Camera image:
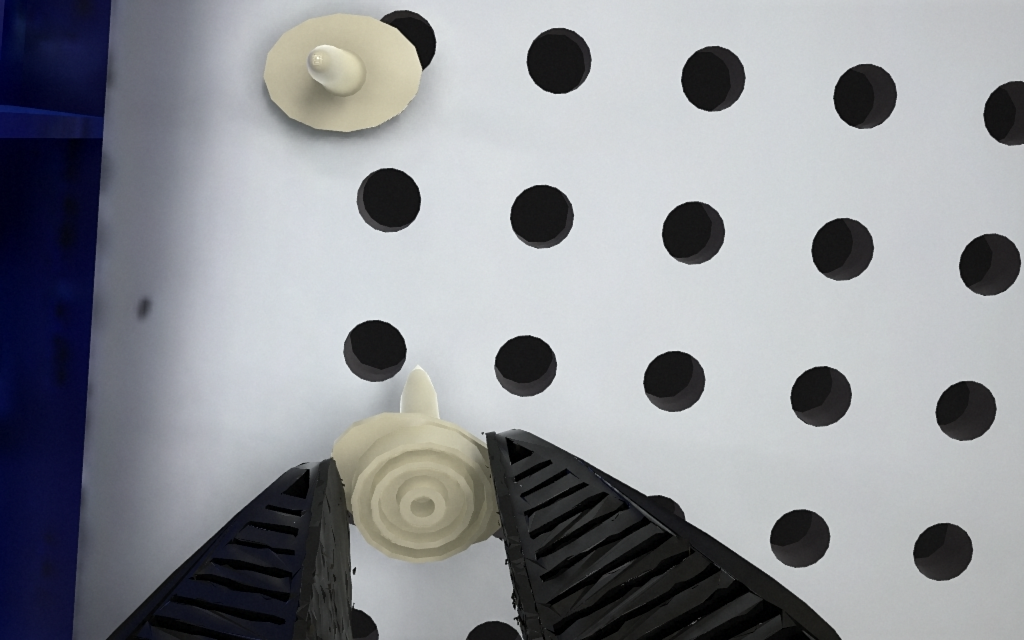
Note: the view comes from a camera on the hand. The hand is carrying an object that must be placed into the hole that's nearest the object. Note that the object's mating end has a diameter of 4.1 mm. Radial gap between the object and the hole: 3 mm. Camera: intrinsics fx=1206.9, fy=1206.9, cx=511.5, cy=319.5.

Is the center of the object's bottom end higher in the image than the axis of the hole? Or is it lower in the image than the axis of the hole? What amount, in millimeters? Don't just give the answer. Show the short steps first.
Leading end at (417, 364), hole at (375, 351)
Gap along the axis ≈ 17.3 mm
Pushed straight in, it lands at (422, 344)
Its miss has a component of 6.2 px toward the top of the picture
Scale that way ≈ 6.1 px/mm
Offset = 6.2 / 6.1 = 1.0 mm
=> Higher, 1.0 mm
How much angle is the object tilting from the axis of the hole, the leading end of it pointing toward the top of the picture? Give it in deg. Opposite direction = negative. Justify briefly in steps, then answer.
Leading end at (417, 364)
30 mm back along its center line: (421, 469)
If it were straight, that would be at (406, 409)
The difference has a component of 62.4 px toward the bottom of the picture
At about 7.86 px/mm, that's 62.4 / 7.86 = 7.9 mm
Its tail end leans asin(7.9 / 30) = 15° that way, so its leading end points toward the top of the picture
=> 15
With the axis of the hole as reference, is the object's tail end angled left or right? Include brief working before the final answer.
Leading end at (417, 364)
30 mm back along its center line: (421, 469)
If it were straight, that would be at (406, 409)
The difference has a component of 13.3 px right
At about 8.08 px/mm, that's 13.3 / 8.08 = 1.6 mm
Its tail end leans asin(1.6 / 30) = 3° that way, so its leading end points left
=> Right
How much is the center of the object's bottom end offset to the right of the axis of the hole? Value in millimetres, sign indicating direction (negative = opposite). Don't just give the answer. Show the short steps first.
Leading end at (417, 364), hole at (375, 351)
Gap along the axis ≈ 17.3 mm
Pushed straight in, it lands at (422, 344)
Its miss has a component of 47.5 px right
Scale that way ≈ 6.2 px/mm
Offset = 47.5 / 6.2 = 7.7 mm
=> 7.7
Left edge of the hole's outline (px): (343, 351)
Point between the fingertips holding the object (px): (415, 466)
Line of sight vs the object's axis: 26 deg
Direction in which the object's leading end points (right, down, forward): [-0.09, -0.40, 0.91]
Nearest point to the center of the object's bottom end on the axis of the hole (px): (365, 371)
